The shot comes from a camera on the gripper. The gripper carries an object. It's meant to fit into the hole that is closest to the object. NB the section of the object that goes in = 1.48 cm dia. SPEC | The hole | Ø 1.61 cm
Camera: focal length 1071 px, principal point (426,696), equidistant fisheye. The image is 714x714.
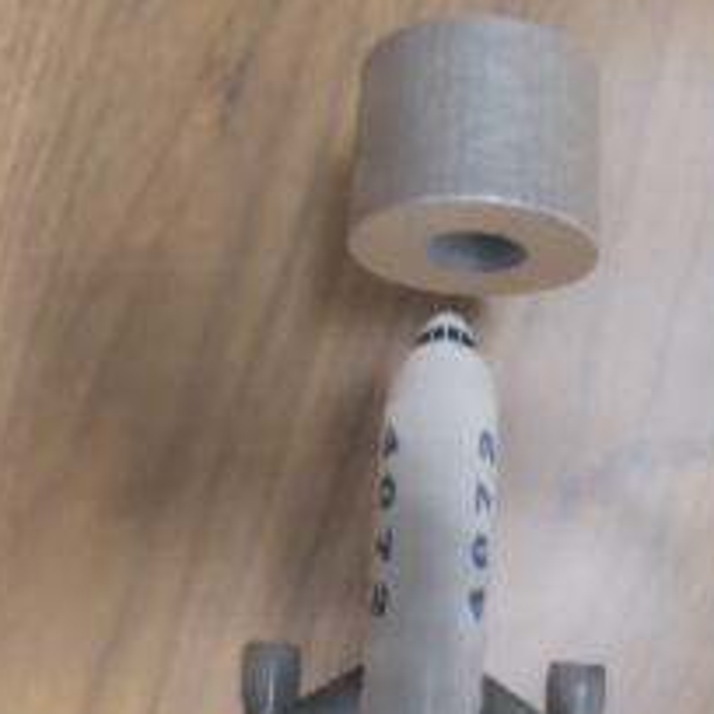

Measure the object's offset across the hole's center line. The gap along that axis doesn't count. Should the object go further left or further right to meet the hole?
right
